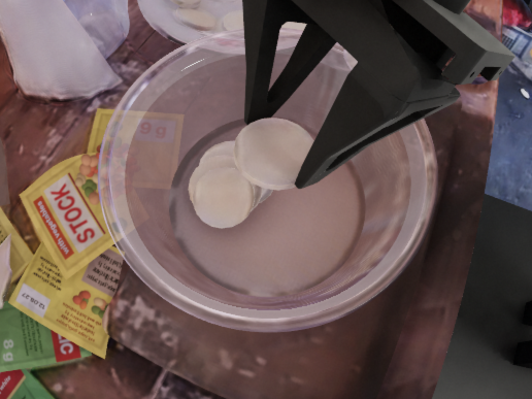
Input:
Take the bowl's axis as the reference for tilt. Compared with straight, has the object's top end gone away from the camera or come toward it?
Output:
Away
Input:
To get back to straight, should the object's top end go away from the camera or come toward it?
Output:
Toward
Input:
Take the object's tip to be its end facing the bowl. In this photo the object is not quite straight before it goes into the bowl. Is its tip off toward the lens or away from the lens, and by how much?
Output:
Toward the lens, 6°
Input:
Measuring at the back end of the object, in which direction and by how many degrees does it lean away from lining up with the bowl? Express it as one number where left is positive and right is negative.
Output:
-7°
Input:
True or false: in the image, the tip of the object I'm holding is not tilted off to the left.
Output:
False
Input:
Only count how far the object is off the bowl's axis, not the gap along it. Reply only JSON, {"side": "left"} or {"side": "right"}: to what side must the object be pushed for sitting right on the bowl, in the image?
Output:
{"side": "left"}
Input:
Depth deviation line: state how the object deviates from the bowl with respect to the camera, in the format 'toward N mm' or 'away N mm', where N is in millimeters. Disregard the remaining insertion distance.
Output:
toward 6.8 mm
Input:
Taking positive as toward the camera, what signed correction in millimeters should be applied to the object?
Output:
-6.8 mm
